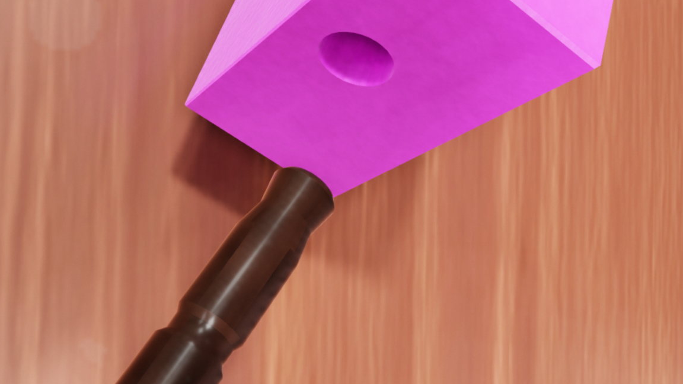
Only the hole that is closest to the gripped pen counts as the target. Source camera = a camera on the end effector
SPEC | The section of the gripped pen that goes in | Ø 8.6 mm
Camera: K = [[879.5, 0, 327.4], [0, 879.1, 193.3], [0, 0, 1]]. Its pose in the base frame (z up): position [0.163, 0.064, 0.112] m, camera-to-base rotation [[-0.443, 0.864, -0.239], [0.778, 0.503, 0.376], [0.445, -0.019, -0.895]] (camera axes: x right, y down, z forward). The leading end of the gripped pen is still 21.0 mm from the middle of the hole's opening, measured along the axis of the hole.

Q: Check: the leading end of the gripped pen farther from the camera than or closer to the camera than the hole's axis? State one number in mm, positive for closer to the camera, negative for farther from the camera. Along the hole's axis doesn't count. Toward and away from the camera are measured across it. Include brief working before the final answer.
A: Leading end at (308, 186), hole at (355, 59)
Gap along the axis ≈ 21.0 mm
Pushed straight in, it lands at (358, 51)
Its miss has a component of 8.7 px closer to the camera
Scale that way ≈ 4.88 px/mm
Offset = 8.7 / 4.88 = 1.8 mm
Answer: 1.8
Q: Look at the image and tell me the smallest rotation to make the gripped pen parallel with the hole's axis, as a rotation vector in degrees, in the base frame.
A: [-3, -6, 11]
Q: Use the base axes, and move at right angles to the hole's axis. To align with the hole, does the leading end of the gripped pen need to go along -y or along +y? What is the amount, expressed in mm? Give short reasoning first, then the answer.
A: Move right ≈ 0.0 mm, along [-0.12, 0.91, 0.39]
Move farther from the camera ≈ 1.8 mm, along [0.26, 0.41, -0.88]
y: 0.0 × 0.91 + 1.8 × 0.41 = 0.7 mm
Answer: +y, 0.7 mm
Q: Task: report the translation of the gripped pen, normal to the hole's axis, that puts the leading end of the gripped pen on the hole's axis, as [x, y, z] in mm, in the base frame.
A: [0.5, 0.7, -1.6]
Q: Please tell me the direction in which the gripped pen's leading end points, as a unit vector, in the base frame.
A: [-0.96, 0.20, -0.18]
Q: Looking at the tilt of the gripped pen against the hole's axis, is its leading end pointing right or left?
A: right
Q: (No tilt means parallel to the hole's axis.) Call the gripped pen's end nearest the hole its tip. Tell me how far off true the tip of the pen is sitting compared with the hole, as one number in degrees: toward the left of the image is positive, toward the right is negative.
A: -13°
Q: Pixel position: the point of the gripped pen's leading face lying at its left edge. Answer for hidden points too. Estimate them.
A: (278, 168)
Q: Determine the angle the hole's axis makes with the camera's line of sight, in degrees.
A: 52°
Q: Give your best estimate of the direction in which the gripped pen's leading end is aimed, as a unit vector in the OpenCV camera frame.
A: [0.50, -0.73, 0.46]
